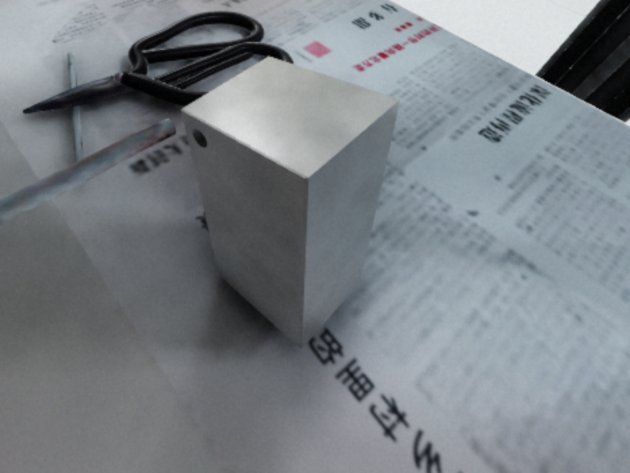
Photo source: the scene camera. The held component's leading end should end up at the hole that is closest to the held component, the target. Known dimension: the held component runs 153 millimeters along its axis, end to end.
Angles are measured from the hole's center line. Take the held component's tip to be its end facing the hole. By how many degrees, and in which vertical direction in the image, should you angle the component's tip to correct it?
4° up
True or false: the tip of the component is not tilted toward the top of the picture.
True
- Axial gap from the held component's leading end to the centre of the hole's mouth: 6 mm
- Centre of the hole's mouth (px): [199, 138]
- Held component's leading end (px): [171, 126]
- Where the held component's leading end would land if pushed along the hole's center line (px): [187, 116]
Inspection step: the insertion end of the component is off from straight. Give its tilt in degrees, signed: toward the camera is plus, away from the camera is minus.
-4°
